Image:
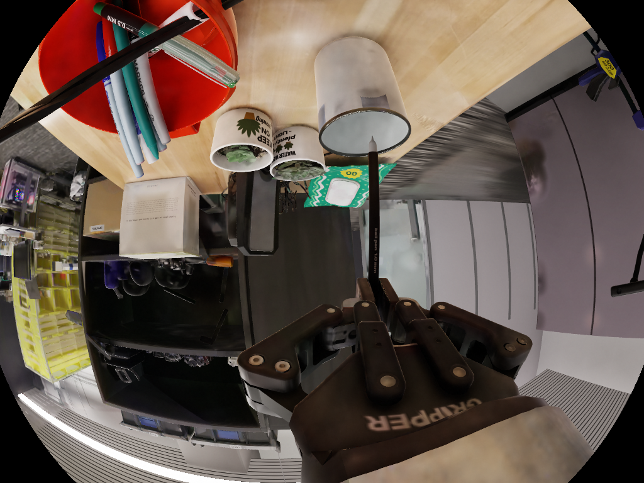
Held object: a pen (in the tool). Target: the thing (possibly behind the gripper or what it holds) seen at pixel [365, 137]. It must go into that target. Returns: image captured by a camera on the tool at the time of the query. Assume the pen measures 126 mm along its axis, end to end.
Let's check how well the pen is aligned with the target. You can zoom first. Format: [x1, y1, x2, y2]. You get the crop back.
[240, 20, 430, 210]
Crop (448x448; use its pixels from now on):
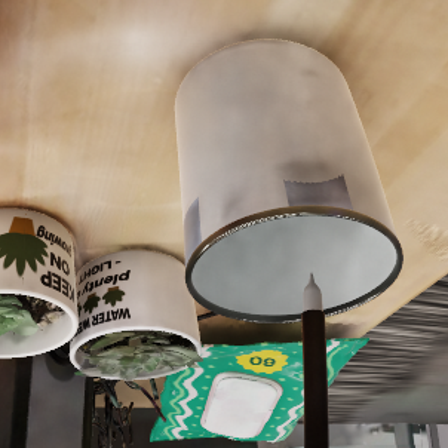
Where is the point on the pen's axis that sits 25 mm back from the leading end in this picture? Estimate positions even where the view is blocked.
[314, 343]
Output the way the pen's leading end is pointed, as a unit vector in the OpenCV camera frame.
[0.02, -1.00, 0.05]
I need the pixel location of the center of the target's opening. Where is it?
[295, 276]
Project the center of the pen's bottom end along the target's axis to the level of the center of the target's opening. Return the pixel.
[309, 263]
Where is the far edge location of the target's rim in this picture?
[304, 320]
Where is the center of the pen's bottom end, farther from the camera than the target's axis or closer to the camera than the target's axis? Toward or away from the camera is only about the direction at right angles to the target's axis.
Closer
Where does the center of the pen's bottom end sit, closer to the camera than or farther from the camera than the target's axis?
Closer
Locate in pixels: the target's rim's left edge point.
[194, 293]
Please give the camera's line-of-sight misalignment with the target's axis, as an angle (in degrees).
60
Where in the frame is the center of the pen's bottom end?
[311, 272]
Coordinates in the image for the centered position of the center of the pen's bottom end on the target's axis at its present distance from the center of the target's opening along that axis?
[297, 285]
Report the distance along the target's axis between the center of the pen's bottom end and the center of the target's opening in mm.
3.6 mm
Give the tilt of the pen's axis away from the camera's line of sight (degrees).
61
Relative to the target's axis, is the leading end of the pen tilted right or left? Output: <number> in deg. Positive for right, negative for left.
6
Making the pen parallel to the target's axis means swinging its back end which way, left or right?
Right
